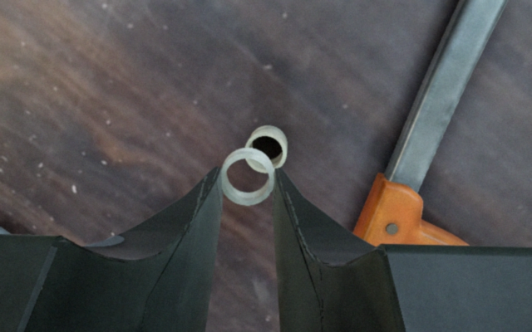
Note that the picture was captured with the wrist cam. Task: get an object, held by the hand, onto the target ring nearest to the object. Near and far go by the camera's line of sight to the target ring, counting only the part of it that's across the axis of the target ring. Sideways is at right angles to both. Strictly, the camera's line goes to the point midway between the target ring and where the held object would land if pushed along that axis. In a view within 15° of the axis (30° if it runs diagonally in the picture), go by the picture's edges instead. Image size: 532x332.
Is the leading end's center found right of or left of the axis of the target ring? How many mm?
left, 4.2 mm
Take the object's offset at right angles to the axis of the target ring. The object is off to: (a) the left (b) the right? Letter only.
a
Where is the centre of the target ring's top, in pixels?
(265, 152)
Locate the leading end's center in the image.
(247, 172)
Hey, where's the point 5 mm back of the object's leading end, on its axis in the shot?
(247, 176)
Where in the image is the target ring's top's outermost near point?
(272, 133)
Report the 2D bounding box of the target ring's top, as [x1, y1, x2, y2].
[244, 132, 286, 173]
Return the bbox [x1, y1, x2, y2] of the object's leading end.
[221, 147, 273, 196]
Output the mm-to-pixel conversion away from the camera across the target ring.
1.9
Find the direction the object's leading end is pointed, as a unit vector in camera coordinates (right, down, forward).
[-0.01, -0.28, 0.96]
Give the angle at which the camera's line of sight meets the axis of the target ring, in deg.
15°
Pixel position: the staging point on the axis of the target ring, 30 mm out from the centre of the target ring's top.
(259, 170)
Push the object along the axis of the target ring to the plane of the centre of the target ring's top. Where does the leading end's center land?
(256, 151)
